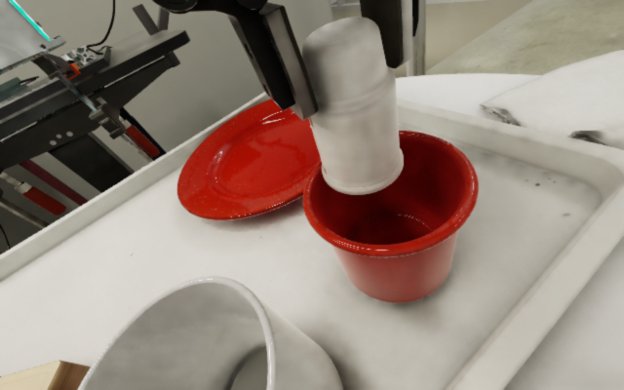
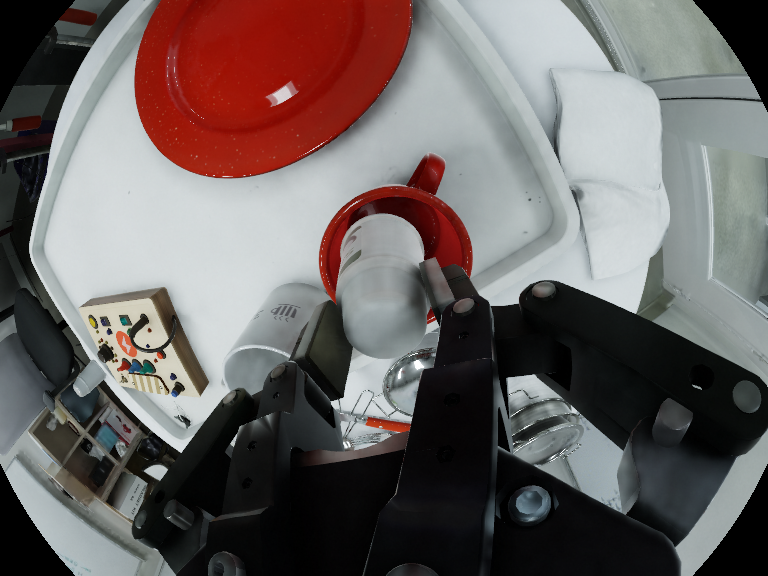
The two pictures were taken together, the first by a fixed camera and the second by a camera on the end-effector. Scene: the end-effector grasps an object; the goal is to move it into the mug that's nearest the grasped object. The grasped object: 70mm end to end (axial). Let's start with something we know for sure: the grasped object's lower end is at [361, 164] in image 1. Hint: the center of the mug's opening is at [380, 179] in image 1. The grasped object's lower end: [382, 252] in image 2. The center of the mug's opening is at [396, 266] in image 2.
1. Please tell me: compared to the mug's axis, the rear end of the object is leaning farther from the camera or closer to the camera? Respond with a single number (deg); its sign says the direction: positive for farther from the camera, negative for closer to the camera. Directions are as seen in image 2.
5
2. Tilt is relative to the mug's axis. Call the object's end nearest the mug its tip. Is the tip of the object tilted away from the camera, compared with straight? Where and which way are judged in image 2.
No
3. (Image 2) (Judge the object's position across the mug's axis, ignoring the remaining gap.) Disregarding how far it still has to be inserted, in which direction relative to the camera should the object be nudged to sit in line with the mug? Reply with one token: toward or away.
away
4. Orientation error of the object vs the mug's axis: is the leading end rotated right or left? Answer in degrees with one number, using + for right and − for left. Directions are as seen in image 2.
-2
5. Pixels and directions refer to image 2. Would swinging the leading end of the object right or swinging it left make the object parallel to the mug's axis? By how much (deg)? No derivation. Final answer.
Right, 2 degrees
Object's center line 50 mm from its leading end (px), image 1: [346, 81]
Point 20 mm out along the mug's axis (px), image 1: [375, 151]
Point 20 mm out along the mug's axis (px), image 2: [397, 280]
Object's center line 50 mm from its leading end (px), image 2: [384, 302]
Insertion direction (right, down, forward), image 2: [0.01, -0.43, 0.90]
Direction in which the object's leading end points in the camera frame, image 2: [-0.02, -0.50, 0.87]
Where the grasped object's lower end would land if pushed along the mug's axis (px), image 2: [382, 249]
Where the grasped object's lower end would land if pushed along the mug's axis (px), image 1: [362, 171]
